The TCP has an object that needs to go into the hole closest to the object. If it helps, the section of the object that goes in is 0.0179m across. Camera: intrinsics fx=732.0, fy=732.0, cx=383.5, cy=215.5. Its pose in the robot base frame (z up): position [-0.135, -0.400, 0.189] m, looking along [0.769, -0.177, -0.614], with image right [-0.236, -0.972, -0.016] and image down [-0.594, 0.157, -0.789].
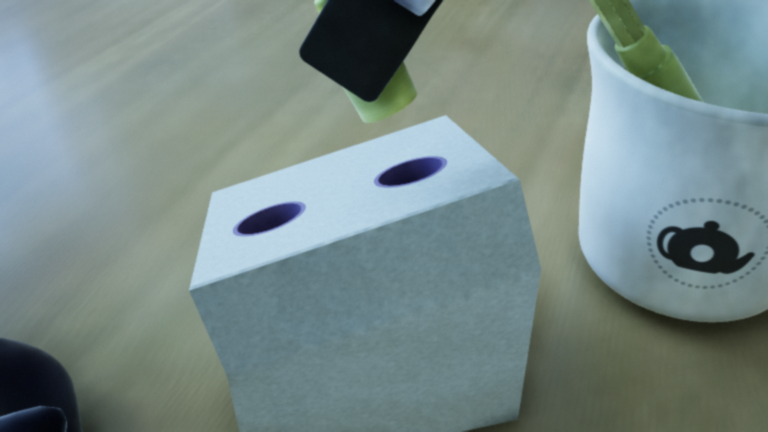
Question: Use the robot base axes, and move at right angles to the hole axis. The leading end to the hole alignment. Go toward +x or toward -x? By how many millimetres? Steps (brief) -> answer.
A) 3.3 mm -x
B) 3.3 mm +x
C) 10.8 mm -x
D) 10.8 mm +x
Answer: Move to the right ≈ 0.2 mm, along [-0.10, -0.97, 0.24]
Move away from the viewer ≈ 11.5 mm, along [0.94, -0.17, -0.29]
x: 0.2 × -0.1 + 11.5 × 0.94 = 10.8 mm
Answer: D
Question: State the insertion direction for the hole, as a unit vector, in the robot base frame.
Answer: [-0.32, -0.20, -0.93]
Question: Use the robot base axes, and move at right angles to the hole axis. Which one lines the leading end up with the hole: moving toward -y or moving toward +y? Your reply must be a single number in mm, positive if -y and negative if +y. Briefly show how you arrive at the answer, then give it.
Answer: Move to the right ≈ 0.2 mm, along [-0.10, -0.97, 0.24]
Move away from the viewer ≈ 11.5 mm, along [0.94, -0.17, -0.29]
y: 0.2 × -0.97 + 11.5 × -0.17 = -2.1 mm
Answer: 2.1
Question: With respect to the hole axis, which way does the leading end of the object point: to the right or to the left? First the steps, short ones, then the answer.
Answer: Leading end at [390, 106]
10 mm back along its center line: [372, 72]
If it were straight, that would be at [378, 69]
The difference has a component of 7.4 px to the left
At about 3.98 px/mm, that's 7.4 / 3.98 = 1.9 mm
Its rear end leans asin(1.9 / 10) = 11° that way, so its leading end points to the right
Answer: right
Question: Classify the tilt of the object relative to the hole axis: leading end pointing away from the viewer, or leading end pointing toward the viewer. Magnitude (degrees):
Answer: away, 4 deg
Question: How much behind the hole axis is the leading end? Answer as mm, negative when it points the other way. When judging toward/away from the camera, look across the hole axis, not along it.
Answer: -11.5
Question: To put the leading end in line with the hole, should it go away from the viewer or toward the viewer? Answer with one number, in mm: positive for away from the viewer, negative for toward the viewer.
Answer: 11.5
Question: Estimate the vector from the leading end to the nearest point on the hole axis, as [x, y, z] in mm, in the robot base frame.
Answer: [10.8, -2.1, -3.3]
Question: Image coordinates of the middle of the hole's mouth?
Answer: [410, 171]
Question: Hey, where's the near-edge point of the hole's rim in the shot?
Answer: [413, 181]
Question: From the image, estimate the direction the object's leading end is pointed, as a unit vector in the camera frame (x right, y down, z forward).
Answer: [0.45, 0.80, 0.40]
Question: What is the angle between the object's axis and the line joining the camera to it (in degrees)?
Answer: 74 deg
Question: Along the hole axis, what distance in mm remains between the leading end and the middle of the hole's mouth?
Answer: 22.1 mm
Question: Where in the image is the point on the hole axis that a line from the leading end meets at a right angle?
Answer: [388, 97]
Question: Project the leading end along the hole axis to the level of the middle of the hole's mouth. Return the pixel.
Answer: [413, 184]
